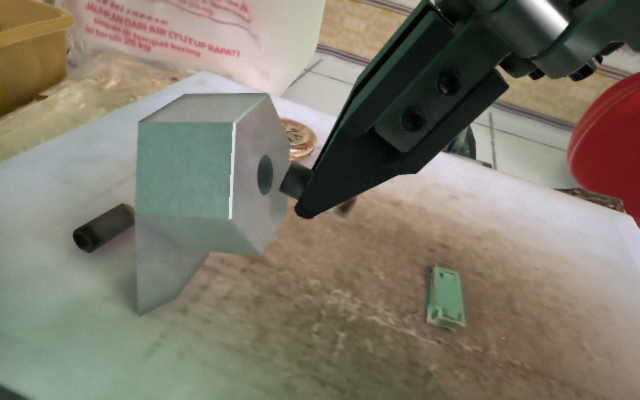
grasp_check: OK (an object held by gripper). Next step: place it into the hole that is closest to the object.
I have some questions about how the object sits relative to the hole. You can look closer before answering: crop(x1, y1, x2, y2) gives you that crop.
crop(250, 100, 390, 240)
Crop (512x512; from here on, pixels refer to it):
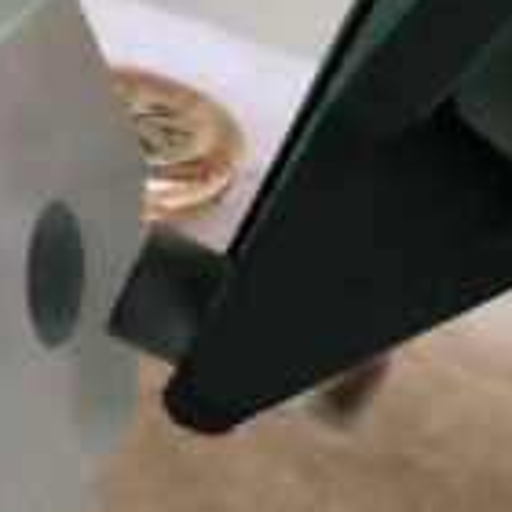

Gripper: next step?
Swing the object's rear end 23.3 deg toward the top of the picture and 21.3 deg nearer to the camera, pivoting on its leading end. Then push it straight in.

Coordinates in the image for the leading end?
[129, 276]

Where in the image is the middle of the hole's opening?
[56, 274]

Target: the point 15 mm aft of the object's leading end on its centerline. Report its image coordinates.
[303, 360]

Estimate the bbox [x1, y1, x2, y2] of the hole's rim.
[26, 200, 84, 348]

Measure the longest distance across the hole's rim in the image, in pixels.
147

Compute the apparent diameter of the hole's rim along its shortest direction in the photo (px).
58

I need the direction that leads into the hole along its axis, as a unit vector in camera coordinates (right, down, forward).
[-0.96, -0.05, 0.26]

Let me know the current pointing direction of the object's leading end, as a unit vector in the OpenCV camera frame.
[-0.90, -0.43, -0.12]

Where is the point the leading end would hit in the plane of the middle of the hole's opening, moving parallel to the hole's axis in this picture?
[57, 273]

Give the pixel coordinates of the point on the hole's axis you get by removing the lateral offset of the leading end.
[127, 277]

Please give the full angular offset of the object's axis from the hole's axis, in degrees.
31.2
